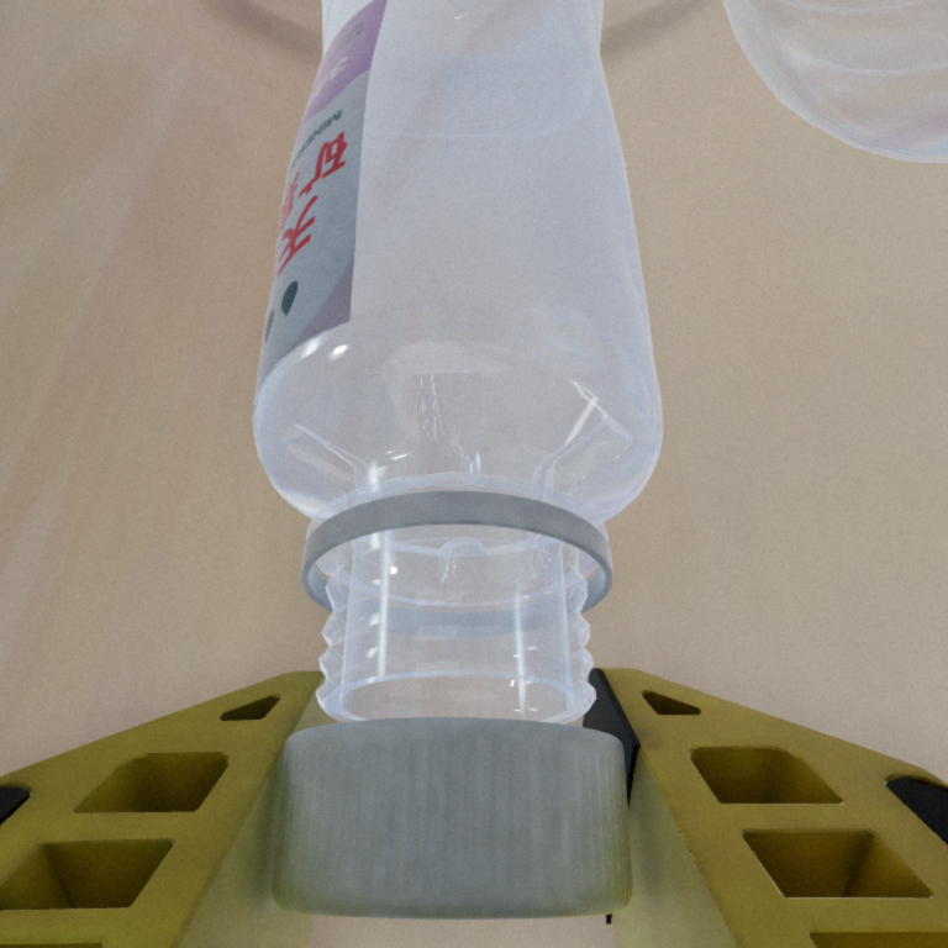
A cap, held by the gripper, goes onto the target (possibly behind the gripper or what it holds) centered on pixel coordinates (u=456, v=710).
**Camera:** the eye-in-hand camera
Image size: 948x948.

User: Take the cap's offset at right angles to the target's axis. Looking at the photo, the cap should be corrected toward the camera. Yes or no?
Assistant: Yes
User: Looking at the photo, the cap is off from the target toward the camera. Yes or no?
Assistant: No
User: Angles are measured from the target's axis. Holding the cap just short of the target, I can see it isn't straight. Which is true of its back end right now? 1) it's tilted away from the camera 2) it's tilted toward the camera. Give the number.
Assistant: 1
